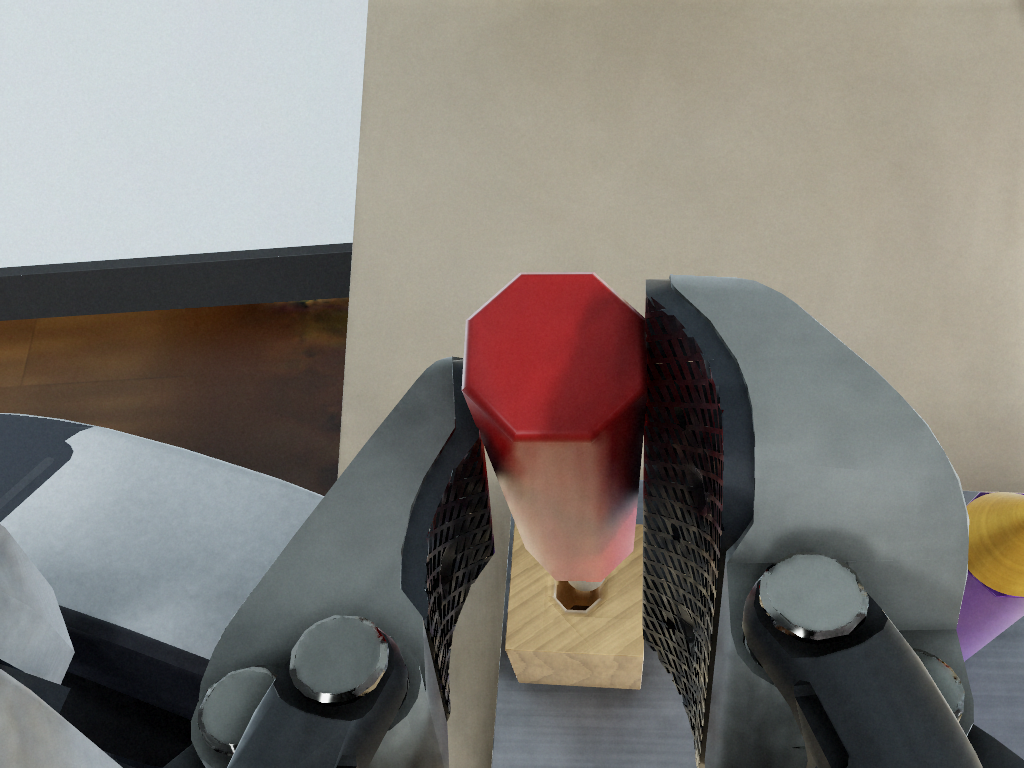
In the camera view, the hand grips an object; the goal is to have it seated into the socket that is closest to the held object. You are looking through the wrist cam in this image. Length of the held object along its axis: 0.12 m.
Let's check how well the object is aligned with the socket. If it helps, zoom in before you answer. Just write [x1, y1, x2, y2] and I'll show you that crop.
[520, 510, 730, 720]
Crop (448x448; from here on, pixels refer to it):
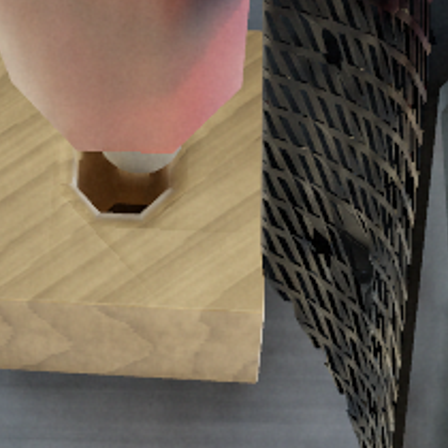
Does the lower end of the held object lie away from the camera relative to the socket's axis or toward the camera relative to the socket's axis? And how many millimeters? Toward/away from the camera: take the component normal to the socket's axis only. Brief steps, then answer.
Bottom at (140, 130), socket at (121, 161)
Gap along the axis ≈ 17.8 mm
Pushed straight in, it lands at (145, 182)
Its miss has a component of 24.0 px toward the camera
Scale that way ≈ 9.43 px/mm
Offset = 24.0 / 9.43 = 2.5 mm
Answer: Toward, 2.5 mm
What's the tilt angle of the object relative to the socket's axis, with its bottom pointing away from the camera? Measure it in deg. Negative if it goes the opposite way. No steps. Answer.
7
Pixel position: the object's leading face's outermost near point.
(145, 174)
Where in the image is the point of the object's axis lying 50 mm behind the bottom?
(123, 11)
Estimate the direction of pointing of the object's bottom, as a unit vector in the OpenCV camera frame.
[0.09, 0.35, 0.93]
